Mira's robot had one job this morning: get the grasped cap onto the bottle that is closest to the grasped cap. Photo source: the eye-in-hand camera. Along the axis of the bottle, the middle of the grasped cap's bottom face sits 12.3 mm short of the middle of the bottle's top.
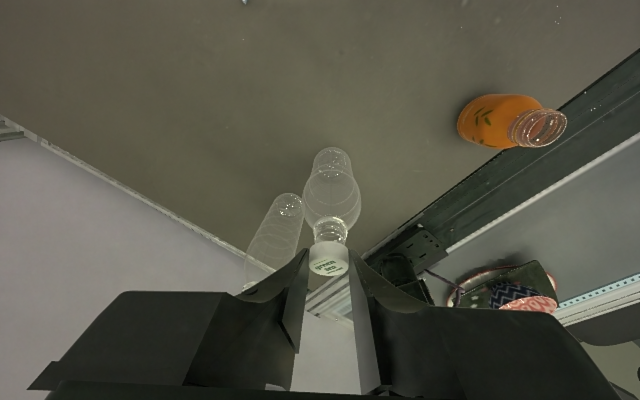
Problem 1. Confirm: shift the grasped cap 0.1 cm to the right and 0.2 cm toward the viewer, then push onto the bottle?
No. That move goes the wrong way. Swing the grasped cap's back end 15° toward the viewer, pivoting on its leading end. Move the grasped cap 0.1 cm to the right and 0.2 cm away from the viewer. Then slide it straight on.
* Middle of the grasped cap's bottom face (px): (328, 252)
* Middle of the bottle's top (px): (330, 243)
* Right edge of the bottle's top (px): (345, 244)
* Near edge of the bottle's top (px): (330, 231)
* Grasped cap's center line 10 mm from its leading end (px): (328, 264)
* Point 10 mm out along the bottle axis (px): (329, 252)
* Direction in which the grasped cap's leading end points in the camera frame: [0.05, -0.69, 0.72]
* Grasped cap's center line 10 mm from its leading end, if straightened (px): (328, 262)
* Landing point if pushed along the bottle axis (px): (329, 241)
